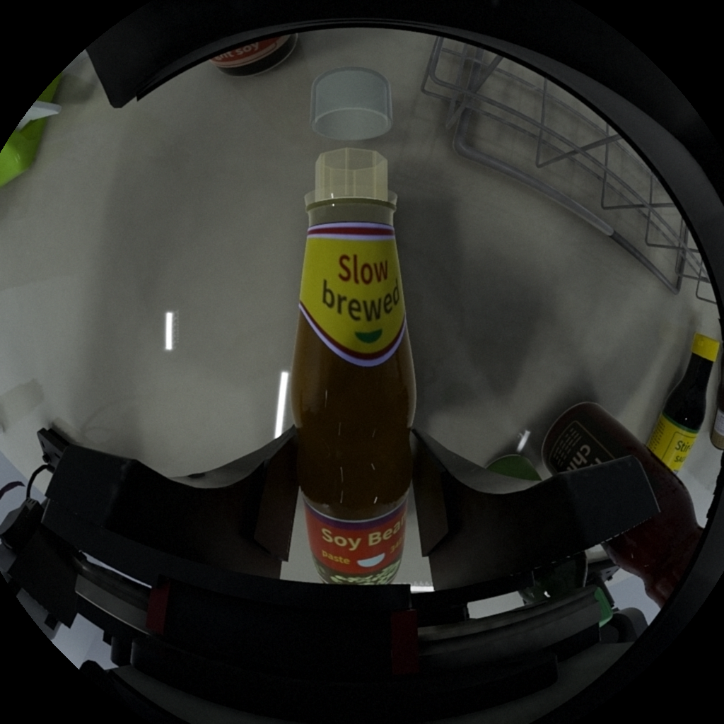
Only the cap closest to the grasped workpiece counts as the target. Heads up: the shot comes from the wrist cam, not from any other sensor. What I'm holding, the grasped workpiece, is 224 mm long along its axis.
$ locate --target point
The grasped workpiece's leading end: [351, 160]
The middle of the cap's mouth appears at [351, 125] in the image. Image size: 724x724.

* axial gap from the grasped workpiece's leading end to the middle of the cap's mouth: 17.1 mm
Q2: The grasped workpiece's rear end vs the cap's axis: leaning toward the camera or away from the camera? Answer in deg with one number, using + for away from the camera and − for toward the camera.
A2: -1
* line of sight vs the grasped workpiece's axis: 69°
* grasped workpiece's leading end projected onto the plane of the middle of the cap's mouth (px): [350, 122]
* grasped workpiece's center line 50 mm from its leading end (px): [351, 289]
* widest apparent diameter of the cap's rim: 72 px
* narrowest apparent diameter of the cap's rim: 29 px
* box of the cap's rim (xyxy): [315, 109, 387, 138]
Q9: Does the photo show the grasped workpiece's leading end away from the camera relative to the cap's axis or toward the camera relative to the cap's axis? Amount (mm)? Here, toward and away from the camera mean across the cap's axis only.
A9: toward, 2.9 mm
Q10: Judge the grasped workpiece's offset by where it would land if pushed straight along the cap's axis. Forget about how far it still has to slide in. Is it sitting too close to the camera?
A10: Yes
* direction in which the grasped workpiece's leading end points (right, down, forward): [0.00, -0.94, -0.33]
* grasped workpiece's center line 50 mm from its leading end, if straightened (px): [353, 289]
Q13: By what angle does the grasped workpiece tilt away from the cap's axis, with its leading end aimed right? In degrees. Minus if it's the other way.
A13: 1
